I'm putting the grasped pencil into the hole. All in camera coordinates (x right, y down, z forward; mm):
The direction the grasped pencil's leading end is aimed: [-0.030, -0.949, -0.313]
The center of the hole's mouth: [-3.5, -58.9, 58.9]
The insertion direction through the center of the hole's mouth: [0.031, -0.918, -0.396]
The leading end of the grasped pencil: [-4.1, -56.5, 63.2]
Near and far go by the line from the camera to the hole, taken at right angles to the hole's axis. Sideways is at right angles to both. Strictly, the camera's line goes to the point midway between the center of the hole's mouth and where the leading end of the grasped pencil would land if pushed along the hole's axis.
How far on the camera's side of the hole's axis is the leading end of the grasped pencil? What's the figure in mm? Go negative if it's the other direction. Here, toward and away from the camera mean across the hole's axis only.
-3.0
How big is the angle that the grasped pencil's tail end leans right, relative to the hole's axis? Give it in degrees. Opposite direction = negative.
3
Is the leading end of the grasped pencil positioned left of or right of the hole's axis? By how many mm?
0.4 mm left
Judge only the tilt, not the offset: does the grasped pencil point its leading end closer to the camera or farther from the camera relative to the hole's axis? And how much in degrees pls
5° farther
